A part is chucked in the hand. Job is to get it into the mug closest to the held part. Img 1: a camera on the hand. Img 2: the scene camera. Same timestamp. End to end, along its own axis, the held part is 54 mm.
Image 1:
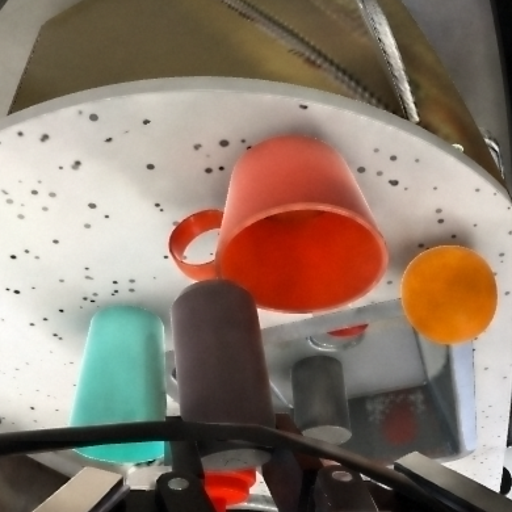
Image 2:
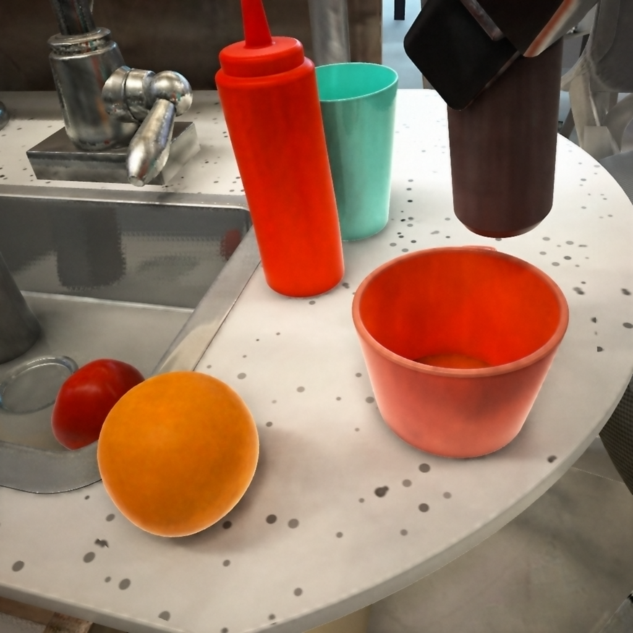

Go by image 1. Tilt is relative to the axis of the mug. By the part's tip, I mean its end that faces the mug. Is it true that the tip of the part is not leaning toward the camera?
No
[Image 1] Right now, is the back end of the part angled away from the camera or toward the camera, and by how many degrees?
Away from the camera, 4 degrees
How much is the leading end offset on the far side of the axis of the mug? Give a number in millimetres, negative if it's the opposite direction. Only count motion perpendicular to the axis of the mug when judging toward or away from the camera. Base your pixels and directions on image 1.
0
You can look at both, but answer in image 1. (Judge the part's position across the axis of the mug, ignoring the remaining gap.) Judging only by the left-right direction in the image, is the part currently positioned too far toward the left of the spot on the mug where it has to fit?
Yes
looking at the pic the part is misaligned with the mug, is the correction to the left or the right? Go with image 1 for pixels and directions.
to the right
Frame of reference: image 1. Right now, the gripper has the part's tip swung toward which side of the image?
Left
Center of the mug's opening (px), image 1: (302, 265)
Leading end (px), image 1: (211, 298)
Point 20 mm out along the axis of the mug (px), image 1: (307, 316)
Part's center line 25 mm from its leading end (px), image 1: (221, 368)
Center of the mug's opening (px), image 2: (456, 302)
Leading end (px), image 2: (502, 215)
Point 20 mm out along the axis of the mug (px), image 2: (460, 240)
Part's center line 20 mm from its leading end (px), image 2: (501, 153)
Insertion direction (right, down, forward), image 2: [0.09, 0.77, 0.63]
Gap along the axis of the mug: 12 mm
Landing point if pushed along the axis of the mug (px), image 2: (497, 249)
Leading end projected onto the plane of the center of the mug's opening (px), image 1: (211, 270)
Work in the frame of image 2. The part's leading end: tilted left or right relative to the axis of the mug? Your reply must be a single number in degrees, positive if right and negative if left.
6
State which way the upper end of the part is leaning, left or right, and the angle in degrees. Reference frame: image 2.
Left, 6 degrees
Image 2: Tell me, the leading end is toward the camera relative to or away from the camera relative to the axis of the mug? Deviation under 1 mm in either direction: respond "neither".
Away
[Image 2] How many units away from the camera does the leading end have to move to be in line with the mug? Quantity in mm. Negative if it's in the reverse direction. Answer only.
-28
